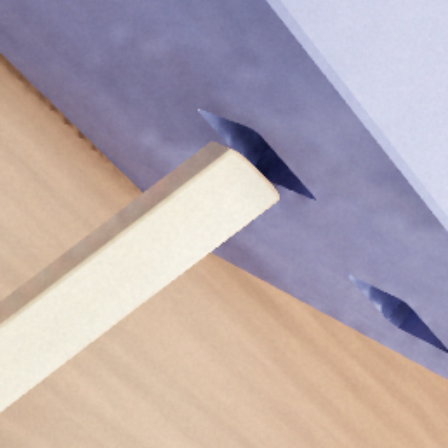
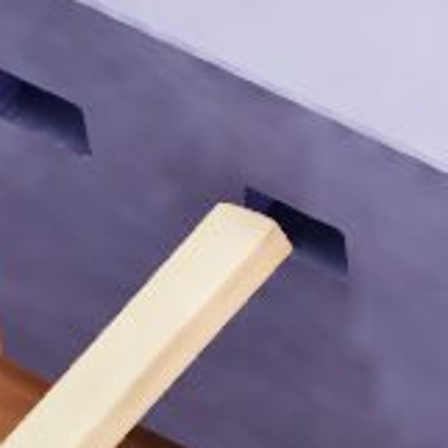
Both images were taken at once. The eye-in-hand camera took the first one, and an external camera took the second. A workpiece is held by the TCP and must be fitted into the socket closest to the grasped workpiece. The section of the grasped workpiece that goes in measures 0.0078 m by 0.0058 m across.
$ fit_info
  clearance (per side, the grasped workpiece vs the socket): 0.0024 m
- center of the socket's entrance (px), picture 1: (256, 154)
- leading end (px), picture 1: (253, 164)
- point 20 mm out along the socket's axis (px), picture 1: (137, 303)
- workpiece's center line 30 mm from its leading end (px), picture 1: (18, 349)
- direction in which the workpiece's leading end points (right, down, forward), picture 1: [0.79, -0.62, 0.06]
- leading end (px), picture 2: (262, 220)
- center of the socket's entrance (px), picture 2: (296, 234)
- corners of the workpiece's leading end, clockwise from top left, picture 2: (229, 190), (277, 220), (295, 249), (247, 220)
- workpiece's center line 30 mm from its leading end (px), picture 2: (73, 430)
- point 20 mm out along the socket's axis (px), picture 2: (195, 377)
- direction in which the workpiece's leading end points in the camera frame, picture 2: [0.66, -0.73, 0.20]
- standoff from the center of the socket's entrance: 2 mm
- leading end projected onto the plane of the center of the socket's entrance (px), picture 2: (273, 205)
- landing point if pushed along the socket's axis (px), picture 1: (266, 148)
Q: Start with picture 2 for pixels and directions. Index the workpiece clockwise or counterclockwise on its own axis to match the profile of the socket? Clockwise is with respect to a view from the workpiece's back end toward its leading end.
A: clockwise
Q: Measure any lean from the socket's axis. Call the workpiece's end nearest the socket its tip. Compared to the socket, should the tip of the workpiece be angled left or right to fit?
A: Left.
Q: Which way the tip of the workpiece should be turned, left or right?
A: It should be turned to the left.
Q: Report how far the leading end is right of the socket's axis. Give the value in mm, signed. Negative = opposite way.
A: -4
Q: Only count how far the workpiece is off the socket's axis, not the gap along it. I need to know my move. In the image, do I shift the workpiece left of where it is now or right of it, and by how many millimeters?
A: Right of it, 4 mm
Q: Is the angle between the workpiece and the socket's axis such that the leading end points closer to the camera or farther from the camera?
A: closer
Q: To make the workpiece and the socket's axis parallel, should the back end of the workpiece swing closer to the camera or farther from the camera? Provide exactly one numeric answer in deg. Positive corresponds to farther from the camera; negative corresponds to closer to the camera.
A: -11
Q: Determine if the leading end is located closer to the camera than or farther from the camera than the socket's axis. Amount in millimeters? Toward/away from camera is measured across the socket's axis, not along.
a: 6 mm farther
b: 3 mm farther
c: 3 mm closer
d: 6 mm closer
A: c
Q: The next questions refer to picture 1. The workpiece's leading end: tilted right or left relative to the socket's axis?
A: right
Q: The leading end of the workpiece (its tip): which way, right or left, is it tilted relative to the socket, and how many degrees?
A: Right, 13°
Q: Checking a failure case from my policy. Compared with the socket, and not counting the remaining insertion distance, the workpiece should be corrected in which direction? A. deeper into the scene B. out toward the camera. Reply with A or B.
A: A
